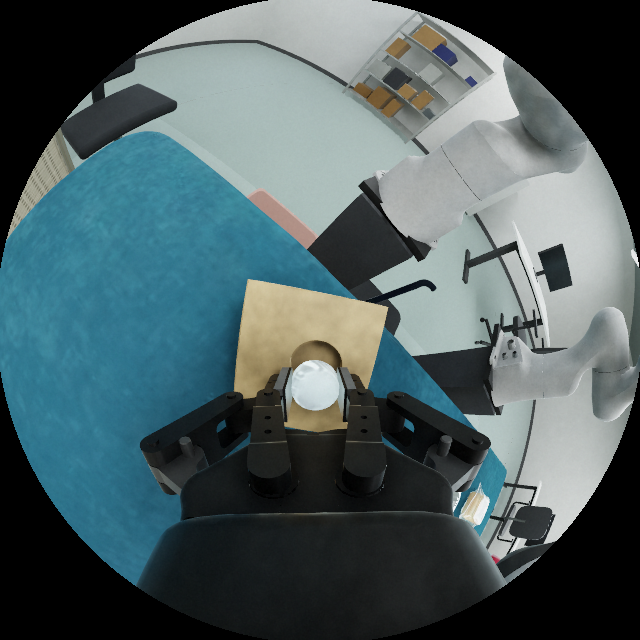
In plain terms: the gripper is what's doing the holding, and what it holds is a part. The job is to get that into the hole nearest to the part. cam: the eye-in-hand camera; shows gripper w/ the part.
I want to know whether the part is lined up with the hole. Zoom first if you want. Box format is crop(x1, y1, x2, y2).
crop(240, 300, 380, 440)
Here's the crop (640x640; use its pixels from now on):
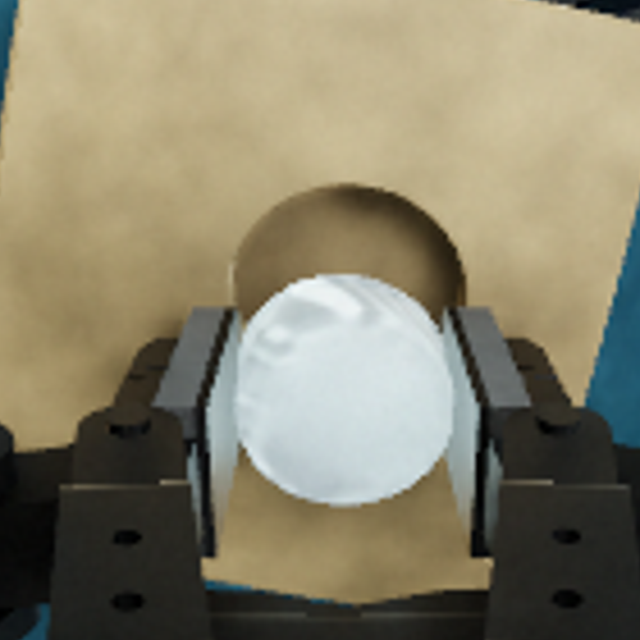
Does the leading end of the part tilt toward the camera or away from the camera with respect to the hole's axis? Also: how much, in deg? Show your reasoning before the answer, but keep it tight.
Leading end at [342, 370]
10 mm back along its center line: [341, 397]
If it were straight, that would be at [342, 397]
The difference has a component of 0.1 px away from the camera
At about 6.12 px/mm, that's 0.1 / 6.12 = 0.0 mm
Its back end leans asin(0.0 / 10) = 0° that way
Answer: 0°
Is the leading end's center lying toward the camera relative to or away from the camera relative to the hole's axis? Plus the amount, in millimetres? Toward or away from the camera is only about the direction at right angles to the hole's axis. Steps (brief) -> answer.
Leading end at [342, 370], hole at [347, 300]
Gap along the axis ≈ 3.2 mm
Pushed straight in, it lands at [342, 361]
Its miss has a component of 61.1 px away from the camera
Scale that way ≈ 5.9 px/mm
Offset = 61.1 / 5.9 = 10.4 mm
Answer: away, 10.4 mm
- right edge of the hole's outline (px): [467, 298]
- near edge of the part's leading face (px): [341, 271]
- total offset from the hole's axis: 10.4 mm
